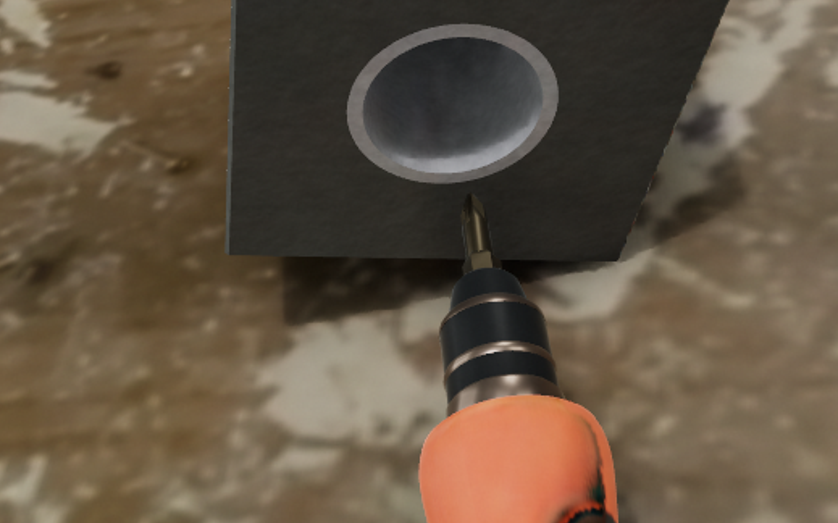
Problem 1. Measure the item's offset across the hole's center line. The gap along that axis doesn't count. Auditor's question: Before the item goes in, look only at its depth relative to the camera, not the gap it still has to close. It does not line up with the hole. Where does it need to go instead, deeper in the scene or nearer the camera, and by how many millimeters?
Nearer the camera, 11.5 mm
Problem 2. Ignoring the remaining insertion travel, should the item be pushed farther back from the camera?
No.
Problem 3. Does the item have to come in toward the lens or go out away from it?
in
